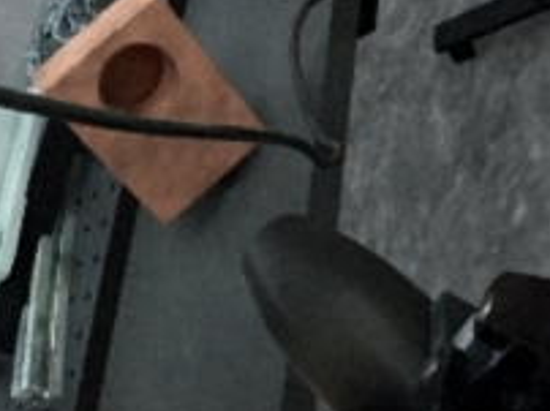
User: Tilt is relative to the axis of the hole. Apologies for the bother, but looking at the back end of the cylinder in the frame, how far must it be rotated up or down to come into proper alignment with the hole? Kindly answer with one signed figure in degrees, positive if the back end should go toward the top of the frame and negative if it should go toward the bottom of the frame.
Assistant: +14.9°

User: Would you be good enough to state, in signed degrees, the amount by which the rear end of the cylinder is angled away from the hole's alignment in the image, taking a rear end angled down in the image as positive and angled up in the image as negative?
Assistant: +14.9°

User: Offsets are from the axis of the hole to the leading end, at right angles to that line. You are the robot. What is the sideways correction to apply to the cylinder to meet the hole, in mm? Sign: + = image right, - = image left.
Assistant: +2.6 mm

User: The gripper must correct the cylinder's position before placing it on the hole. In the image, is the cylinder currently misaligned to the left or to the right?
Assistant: To the left

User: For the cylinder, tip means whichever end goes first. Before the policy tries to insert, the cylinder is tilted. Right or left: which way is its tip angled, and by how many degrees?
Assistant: Left, 12.6 degrees
